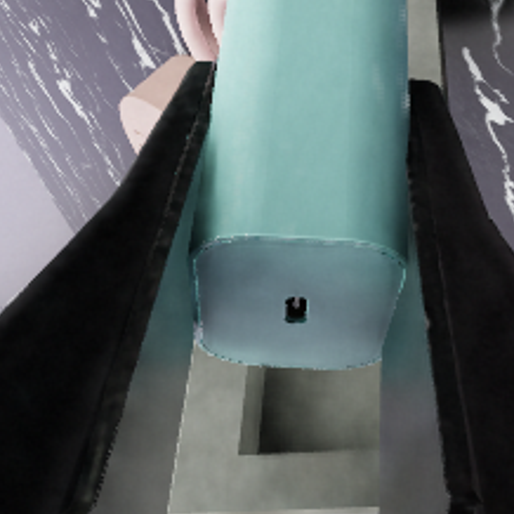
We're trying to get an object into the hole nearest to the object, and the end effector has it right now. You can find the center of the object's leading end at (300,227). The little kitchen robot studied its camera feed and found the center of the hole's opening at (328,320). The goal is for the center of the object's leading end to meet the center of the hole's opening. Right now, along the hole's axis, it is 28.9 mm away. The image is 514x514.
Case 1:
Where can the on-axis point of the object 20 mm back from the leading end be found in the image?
(306,166)
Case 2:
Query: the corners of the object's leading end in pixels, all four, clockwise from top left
(254,109), (363,116), (358,371), (223,364)
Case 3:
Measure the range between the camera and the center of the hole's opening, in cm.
19.0 cm
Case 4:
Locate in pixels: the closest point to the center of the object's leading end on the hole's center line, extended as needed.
(300,227)
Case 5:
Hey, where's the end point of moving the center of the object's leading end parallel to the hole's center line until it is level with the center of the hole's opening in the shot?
(328,320)
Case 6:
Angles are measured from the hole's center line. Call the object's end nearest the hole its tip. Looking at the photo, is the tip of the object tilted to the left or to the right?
To the left.
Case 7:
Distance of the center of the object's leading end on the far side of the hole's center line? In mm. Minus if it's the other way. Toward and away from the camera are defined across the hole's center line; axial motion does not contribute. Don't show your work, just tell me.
0.0
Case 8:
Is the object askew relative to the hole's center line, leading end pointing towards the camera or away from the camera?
away
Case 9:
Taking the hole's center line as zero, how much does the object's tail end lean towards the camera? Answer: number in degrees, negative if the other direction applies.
11.3
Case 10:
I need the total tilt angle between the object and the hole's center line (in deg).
14.7
